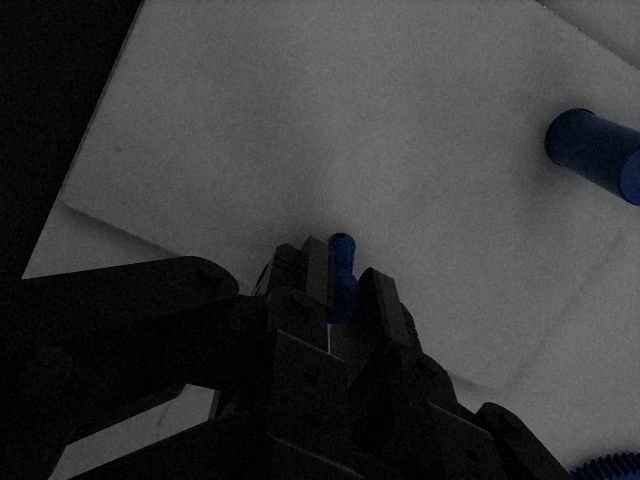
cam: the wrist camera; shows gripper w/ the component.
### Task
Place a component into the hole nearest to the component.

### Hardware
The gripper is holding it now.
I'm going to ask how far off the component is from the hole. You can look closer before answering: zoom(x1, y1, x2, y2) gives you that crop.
zoom(270, 210, 380, 320)
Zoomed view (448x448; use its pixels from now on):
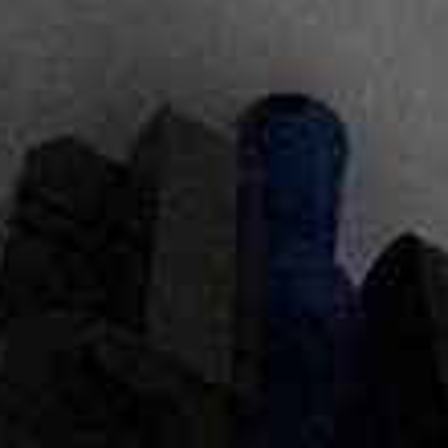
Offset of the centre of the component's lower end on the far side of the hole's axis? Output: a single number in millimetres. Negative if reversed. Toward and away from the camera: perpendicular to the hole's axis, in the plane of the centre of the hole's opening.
0.0
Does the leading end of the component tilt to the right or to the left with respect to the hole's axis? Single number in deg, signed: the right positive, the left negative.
+13.8
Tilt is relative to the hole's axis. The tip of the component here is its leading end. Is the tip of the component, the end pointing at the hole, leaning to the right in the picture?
Yes
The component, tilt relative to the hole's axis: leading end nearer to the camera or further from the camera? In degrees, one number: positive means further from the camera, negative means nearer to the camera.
-1.0
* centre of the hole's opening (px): [285, 153]
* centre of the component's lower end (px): [288, 162]
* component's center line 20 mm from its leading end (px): [264, 312]
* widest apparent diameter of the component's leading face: 114 px
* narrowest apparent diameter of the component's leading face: 99 px
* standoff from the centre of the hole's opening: 1.6 mm
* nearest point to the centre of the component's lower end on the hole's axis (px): [288, 161]
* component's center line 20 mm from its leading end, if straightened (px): [334, 285]
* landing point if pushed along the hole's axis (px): [284, 153]
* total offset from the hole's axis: 0.0 mm
